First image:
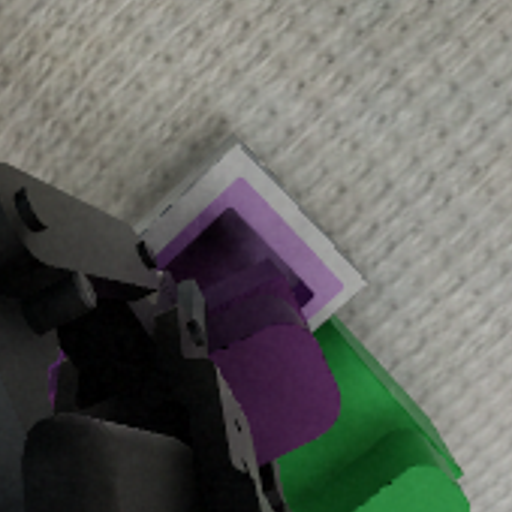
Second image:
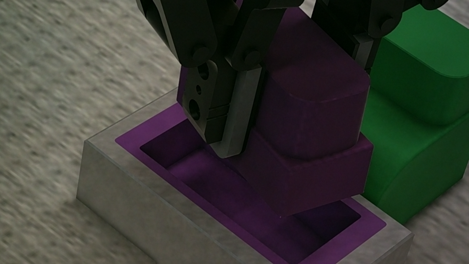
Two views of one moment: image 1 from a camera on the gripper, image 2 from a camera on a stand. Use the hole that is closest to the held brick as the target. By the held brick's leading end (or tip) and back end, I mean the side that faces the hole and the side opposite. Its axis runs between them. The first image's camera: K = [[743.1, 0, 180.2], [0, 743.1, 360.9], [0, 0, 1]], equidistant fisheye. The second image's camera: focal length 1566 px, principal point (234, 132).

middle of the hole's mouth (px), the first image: (185, 332)
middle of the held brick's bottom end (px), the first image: (185, 364)
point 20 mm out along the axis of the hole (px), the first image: (184, 360)
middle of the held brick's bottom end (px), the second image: (267, 144)
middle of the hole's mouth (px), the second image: (249, 181)
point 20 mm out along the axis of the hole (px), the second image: (261, 135)
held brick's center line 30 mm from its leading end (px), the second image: (281, 66)
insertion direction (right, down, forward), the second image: [-0.17, 0.73, 0.66]
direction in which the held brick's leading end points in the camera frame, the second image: [-0.13, 0.79, 0.60]
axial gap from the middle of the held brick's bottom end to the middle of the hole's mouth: 1.63 cm
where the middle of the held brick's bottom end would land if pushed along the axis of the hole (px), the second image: (258, 182)
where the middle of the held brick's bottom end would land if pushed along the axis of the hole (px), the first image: (185, 341)
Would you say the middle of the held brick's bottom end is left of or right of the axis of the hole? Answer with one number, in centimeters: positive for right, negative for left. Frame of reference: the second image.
+0.26
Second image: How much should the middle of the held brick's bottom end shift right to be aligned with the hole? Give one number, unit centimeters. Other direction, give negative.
-0.26
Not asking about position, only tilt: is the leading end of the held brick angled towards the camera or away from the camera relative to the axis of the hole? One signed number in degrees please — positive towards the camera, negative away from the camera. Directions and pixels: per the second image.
+4
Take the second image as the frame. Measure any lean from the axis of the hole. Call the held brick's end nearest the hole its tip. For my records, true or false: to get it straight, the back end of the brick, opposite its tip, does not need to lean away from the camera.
True
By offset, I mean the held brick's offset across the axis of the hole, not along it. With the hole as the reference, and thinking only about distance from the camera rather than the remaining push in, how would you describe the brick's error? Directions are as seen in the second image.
Further from the camera than the target
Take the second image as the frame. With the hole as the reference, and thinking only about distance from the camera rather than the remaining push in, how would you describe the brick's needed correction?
Closer to the camera
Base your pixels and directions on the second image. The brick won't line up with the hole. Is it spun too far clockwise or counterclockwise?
It's spun 17° too far clockwise.
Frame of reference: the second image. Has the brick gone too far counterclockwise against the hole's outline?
No
